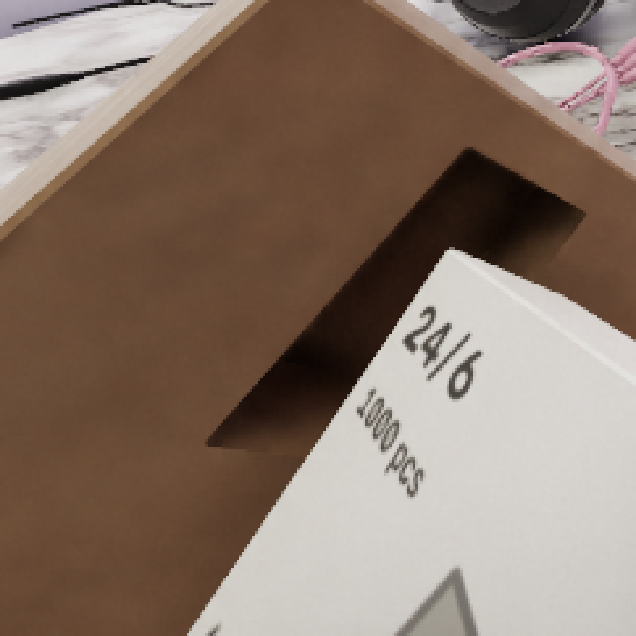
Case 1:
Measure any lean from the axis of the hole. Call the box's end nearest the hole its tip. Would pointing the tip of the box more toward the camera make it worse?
No

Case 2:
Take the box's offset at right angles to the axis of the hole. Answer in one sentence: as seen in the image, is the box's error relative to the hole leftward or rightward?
Its error is leftward.

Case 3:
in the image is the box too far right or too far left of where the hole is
too far left

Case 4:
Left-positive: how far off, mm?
4.2 mm

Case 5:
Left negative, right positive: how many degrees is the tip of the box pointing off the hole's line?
-12.2°

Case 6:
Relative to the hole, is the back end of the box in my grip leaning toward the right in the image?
Yes

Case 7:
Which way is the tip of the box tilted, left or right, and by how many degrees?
Left, 12.2 degrees
